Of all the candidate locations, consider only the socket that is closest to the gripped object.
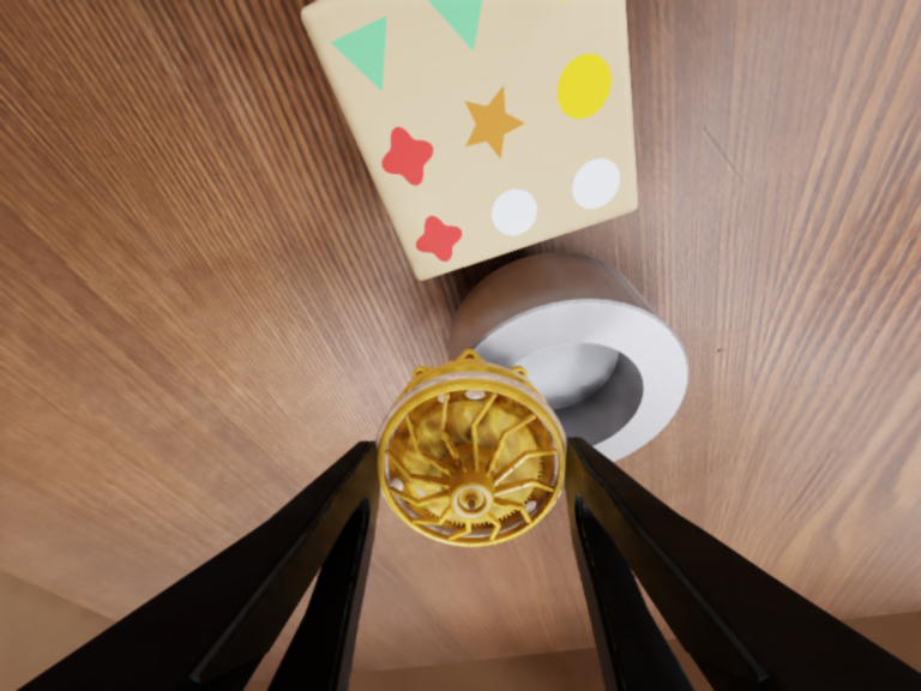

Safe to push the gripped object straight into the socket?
No. Swing the gripped object's back end 2.7 degrees left and 18.8 degrees to the far side, pivoting on its leading end. Move the gripped object 32.1 mm right and 9.2 mm to the far side. Then slide it straight in.
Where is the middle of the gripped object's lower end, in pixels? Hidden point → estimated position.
(469, 424)
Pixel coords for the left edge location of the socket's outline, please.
(490, 417)
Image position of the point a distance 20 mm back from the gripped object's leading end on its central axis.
(470, 460)
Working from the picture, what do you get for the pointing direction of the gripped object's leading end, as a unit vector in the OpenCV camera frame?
[0.01, -0.28, 0.96]
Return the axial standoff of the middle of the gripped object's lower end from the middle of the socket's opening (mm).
10.0
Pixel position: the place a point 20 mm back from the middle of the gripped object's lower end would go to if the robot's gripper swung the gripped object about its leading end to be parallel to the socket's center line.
(472, 478)
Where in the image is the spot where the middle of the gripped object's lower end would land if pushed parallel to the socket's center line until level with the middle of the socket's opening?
(468, 401)
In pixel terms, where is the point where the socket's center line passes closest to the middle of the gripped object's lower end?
(572, 426)
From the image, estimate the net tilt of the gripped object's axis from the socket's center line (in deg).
19.0
